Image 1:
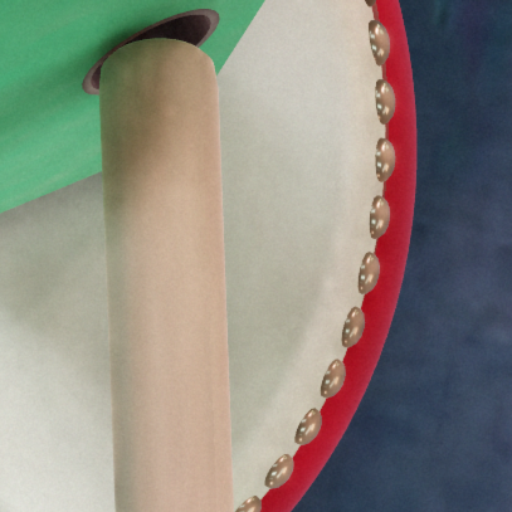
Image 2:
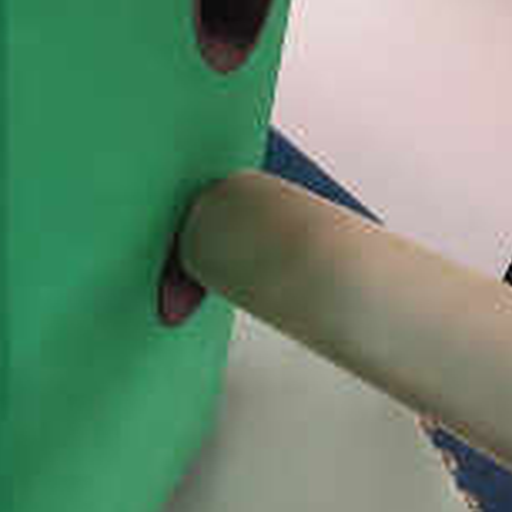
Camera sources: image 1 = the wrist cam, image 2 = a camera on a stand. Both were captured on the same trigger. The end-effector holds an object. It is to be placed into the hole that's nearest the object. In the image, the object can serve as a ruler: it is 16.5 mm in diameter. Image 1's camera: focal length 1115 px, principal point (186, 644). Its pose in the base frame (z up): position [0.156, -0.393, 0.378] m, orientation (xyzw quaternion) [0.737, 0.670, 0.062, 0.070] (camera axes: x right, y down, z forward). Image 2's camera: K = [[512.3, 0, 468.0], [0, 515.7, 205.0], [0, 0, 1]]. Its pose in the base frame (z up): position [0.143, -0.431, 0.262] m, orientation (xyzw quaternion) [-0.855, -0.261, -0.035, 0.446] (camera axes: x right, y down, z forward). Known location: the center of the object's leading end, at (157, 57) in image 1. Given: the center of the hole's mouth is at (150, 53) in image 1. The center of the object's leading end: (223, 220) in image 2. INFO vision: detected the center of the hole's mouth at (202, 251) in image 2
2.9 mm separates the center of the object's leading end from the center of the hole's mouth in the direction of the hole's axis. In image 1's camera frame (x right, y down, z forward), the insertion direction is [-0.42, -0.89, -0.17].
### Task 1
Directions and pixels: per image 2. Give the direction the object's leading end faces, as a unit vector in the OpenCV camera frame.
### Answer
[-0.87, -0.37, 0.32]
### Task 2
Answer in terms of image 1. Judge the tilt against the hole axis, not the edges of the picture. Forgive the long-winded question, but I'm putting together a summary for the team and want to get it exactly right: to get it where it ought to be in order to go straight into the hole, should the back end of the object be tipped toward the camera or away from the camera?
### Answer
Away
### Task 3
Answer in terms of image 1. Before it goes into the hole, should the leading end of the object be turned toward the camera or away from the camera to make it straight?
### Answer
toward
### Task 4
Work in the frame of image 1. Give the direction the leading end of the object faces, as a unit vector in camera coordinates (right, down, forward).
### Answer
[-0.04, -1.00, -0.01]
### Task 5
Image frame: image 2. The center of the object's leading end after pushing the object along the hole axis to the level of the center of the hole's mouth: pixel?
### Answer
(201, 214)
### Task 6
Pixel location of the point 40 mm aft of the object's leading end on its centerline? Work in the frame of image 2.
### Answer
(490, 361)
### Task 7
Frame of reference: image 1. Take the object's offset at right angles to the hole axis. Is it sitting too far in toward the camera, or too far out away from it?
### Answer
Too far in toward the camera
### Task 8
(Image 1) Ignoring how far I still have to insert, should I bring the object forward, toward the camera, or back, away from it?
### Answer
I should bring it back.
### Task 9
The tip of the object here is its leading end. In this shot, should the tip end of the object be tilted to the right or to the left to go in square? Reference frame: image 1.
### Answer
It should be tilted to the left.
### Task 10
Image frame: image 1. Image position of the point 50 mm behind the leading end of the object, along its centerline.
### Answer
(171, 418)
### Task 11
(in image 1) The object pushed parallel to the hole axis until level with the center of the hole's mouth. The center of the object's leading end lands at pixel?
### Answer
(148, 36)
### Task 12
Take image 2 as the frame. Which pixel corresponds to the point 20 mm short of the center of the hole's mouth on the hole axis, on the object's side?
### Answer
(341, 291)
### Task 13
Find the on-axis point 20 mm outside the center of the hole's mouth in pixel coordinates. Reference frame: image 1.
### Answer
(208, 186)
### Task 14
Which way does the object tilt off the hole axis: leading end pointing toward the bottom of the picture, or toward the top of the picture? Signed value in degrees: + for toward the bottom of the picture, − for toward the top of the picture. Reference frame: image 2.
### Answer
-10
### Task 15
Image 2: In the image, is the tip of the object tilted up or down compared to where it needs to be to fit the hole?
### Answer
up
